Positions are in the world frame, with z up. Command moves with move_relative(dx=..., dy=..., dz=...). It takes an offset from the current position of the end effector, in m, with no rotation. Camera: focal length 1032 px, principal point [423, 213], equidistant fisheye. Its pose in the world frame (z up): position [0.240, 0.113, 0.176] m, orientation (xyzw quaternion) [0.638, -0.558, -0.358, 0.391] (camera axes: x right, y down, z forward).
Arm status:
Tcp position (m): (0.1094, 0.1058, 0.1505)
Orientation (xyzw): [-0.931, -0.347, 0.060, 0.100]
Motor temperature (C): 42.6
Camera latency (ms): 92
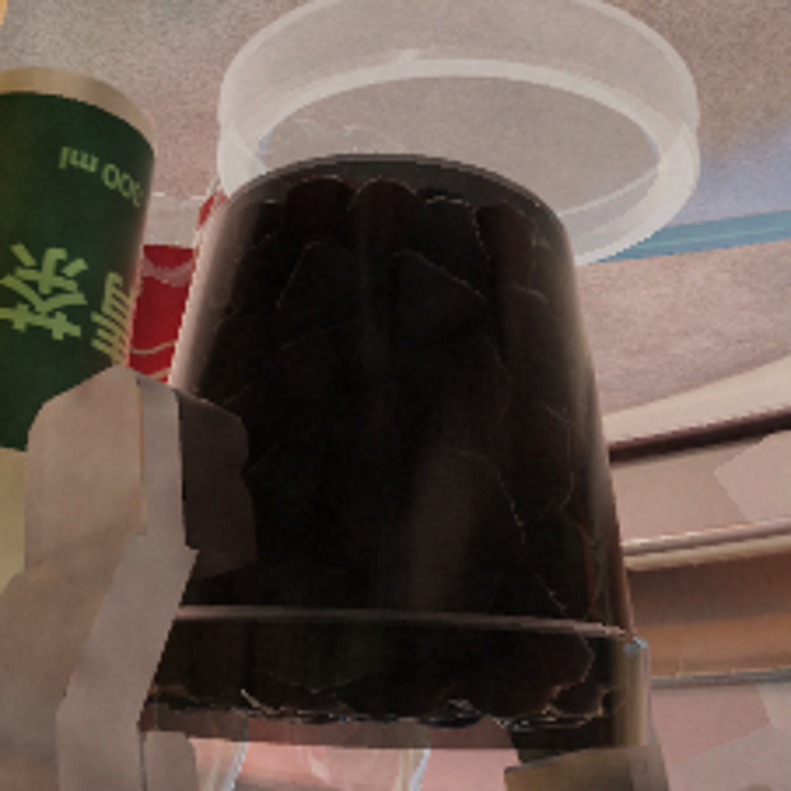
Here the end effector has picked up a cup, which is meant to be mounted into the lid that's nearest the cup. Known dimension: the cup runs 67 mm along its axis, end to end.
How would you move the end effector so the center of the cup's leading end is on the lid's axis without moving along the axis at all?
move_relative(dx=0.0011, dy=-0.0096, dz=0.0000)
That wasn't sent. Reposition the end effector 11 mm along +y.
move_relative(dx=0.0000, dy=0.0110, dz=0.0000)
